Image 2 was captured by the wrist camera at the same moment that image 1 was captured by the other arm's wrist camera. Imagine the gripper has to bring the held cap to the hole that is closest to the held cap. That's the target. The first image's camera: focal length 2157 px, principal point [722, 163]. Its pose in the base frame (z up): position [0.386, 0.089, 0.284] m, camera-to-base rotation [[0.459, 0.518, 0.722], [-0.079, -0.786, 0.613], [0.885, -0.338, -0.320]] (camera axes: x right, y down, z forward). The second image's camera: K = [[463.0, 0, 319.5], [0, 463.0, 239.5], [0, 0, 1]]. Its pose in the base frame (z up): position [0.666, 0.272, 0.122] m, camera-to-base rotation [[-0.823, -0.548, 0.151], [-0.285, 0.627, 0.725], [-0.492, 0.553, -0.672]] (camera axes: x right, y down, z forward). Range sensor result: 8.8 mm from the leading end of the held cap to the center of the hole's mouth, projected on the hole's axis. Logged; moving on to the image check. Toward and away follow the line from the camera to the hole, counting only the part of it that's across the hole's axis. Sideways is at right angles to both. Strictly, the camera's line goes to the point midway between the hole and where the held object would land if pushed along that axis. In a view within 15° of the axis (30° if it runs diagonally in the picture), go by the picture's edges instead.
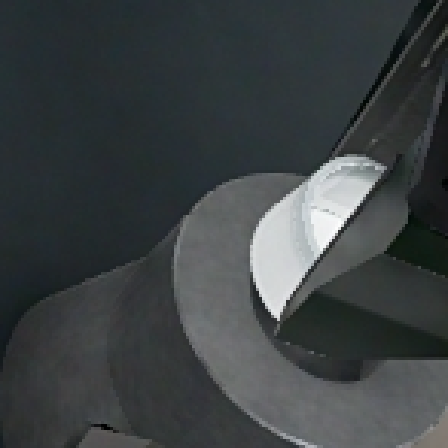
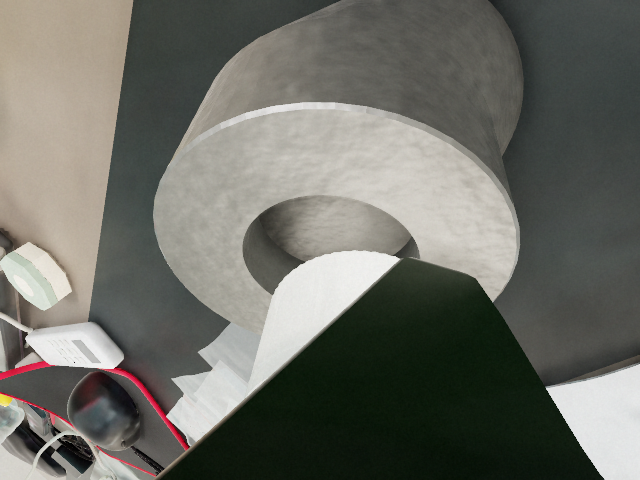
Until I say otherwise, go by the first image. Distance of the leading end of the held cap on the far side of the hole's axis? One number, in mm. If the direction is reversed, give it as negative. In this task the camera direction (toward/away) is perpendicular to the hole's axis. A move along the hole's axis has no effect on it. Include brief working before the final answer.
The first image: leading end at [317, 275], hole at [323, 309]
The second image: leading end at [359, 314], hole at [330, 263]
Let g be the gap along the axis, d the offset away from the first image's camera, and s the offset downward in the first image
s ≈ -5.7 mm
In the first image it looks 3.7 mm out along the axis: 0.69 g + 0.72 d + 0.01 s = 3.7
In the second image it looks 6.2 mm across the axis (right is positive): -0.74 d - 0.67 s = 6.2
Solving: g = 8.8 mm, d = -3.2 mm
So: -3.2
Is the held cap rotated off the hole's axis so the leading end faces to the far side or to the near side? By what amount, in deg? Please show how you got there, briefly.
Leading end at [317, 275]
10 mm back along its center line: [344, 254]
If it were straight, that would be at [343, 249]
The difference has a component of 2.8 px to the near side
At about 3.7 px/mm, that's 2.8 / 3.7 = 0.8 mm
Its rear end leans asin(0.8 / 10) = 5° that way, so its leading end points to the far side
So: 5 degrees to the far side
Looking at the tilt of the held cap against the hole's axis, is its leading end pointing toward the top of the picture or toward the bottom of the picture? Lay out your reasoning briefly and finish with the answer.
Leading end at [317, 275]
10 mm back along its center line: [344, 254]
If it were straight, that would be at [343, 249]
The difference has a component of 4.2 px toward the bottom of the picture
At about 5.2 px/mm, that's 4.2 / 5.2 = 0.8 mm
Its rear end leans asin(0.8 / 10) = 5° that way, so its leading end points toward the top of the picture
So: Up
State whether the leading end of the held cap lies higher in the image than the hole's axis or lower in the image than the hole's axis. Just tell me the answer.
Higher
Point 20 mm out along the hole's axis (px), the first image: [376, 259]
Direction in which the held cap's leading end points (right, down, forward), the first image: [-0.64, 0.43, 0.64]
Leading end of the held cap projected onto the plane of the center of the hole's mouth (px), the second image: [362, 274]
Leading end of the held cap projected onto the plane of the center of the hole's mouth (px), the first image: [294, 296]
